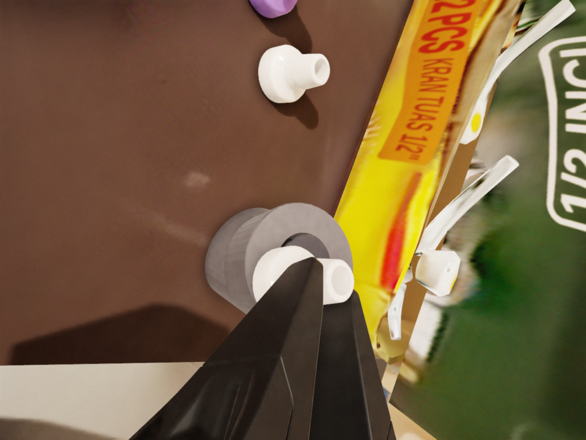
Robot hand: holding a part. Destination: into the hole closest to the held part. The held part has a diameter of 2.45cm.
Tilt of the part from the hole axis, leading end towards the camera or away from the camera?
towards
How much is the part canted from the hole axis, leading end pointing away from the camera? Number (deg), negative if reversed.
-9.6
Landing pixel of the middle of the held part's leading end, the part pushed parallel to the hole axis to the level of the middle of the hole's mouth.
(268, 282)
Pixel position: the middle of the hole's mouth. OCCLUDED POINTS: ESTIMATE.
(305, 264)
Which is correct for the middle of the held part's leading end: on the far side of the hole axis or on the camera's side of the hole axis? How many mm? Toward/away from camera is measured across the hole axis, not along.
17 mm to the camera's side
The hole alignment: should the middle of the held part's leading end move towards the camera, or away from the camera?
away
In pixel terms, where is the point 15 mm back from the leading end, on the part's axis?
(309, 281)
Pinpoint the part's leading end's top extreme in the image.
(279, 248)
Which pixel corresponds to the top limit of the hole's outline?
(303, 232)
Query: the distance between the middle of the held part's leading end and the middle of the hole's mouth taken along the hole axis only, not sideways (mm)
10
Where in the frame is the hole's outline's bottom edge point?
(306, 297)
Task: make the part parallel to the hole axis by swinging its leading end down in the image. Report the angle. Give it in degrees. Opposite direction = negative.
-1.1
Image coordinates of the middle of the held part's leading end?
(281, 282)
